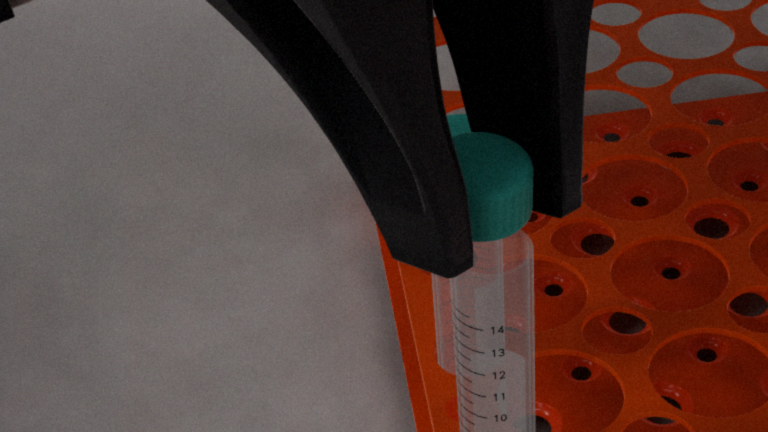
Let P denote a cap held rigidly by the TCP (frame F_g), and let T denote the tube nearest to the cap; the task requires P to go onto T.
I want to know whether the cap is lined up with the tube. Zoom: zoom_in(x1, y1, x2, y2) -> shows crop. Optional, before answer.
zoom_in(380, 150, 560, 330)
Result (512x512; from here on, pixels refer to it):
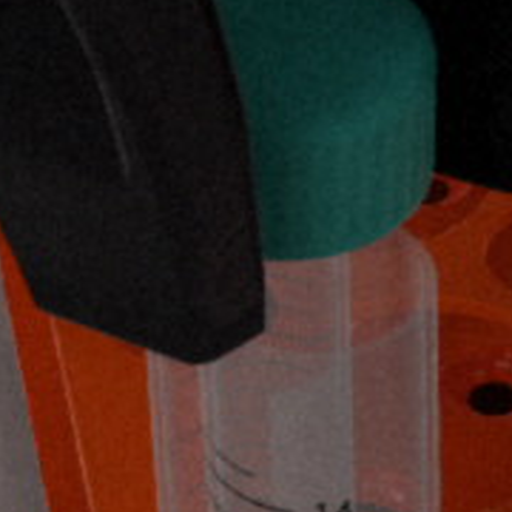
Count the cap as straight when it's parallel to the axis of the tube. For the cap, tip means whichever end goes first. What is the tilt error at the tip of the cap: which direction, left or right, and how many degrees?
Left, 4.9°
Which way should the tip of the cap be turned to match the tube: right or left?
Right
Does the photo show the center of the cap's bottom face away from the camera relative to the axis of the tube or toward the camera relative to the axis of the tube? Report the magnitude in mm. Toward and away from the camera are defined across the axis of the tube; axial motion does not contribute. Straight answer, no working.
away, 1.4 mm
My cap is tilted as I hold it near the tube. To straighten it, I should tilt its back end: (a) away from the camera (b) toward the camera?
a
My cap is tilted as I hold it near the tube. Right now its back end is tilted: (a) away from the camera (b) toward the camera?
b
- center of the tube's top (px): x=314, y=281
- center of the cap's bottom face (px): x=277, y=156
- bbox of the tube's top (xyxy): [194, 204, 434, 360]
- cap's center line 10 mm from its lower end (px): x=284, y=44
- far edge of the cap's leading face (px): x=273, y=54
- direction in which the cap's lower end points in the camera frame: [-0.01, 0.74, 0.68]
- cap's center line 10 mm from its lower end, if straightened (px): x=271, y=38
